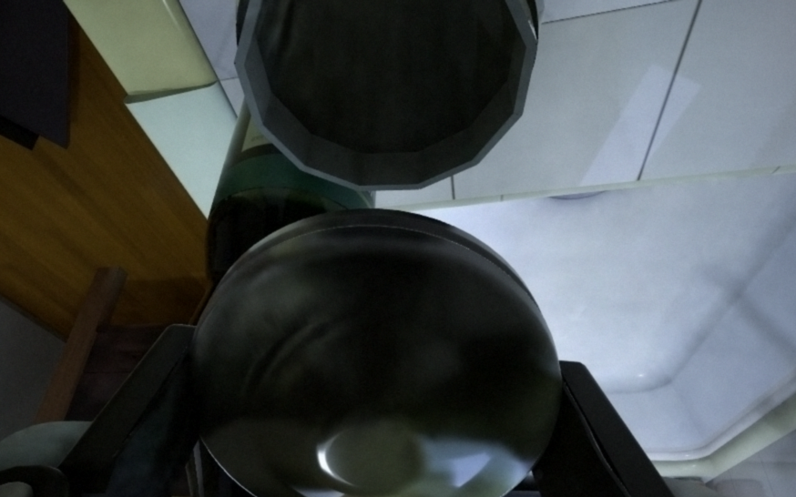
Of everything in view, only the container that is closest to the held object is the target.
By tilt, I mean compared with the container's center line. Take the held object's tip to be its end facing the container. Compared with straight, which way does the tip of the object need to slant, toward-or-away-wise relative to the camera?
Toward the camera
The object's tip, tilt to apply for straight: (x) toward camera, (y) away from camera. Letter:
x
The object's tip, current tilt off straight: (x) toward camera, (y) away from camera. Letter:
y
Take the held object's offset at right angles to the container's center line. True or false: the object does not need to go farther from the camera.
True
